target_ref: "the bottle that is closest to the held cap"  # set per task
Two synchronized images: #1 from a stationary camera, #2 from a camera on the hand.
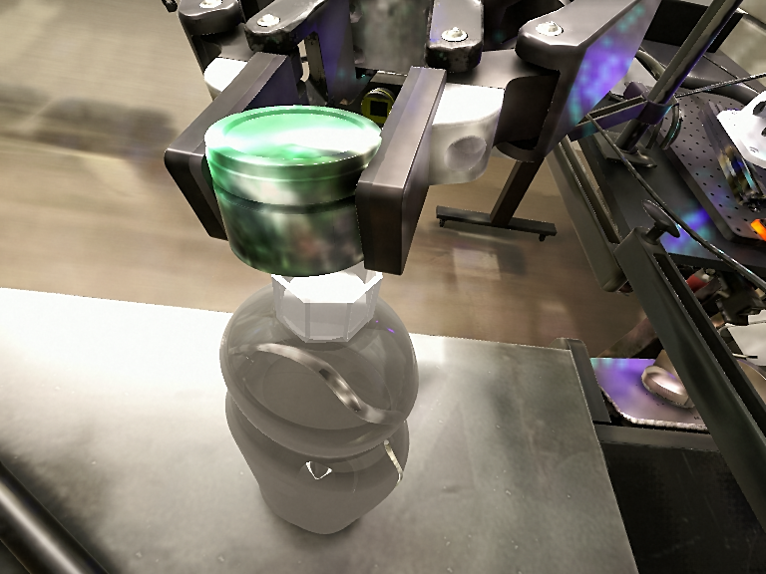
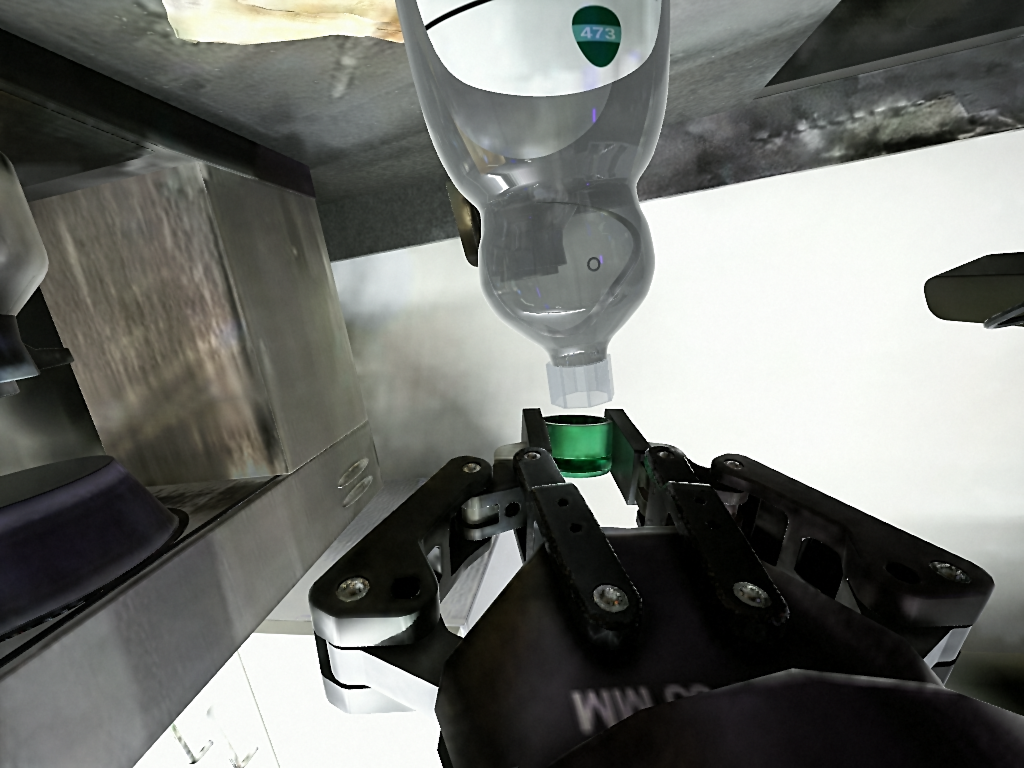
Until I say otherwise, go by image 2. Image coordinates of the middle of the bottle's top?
[582, 399]
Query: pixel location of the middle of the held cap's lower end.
[574, 419]
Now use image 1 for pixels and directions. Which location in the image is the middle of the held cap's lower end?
[307, 230]
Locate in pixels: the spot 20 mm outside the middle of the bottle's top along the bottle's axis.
[332, 185]
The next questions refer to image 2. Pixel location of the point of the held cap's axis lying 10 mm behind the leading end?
[574, 443]
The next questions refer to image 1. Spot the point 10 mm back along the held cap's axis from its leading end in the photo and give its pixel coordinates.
[303, 184]
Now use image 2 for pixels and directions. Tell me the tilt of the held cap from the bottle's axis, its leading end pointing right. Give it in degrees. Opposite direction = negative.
7
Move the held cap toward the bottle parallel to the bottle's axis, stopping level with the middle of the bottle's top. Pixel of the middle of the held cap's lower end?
[571, 400]
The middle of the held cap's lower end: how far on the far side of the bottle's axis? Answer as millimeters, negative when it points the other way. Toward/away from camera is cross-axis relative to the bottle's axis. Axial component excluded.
0.4
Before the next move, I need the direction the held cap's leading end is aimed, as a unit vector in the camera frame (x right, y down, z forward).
[-0.01, -1.00, -0.05]
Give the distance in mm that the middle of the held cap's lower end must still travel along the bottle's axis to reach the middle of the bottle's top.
8.1 mm
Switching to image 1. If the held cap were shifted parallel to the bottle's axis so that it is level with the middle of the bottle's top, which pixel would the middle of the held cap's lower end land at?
[308, 257]
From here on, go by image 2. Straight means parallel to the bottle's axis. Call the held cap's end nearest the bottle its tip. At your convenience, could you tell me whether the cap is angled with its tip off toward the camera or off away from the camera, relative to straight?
Away
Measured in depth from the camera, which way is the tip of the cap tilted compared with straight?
Away from the camera
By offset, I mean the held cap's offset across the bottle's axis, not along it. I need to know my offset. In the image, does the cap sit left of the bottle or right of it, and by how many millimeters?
Left of it, 4.3 mm
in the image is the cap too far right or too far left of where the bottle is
too far left
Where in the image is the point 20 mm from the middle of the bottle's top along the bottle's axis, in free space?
[588, 446]
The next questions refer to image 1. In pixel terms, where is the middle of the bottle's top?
[327, 259]
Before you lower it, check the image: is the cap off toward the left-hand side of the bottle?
Yes
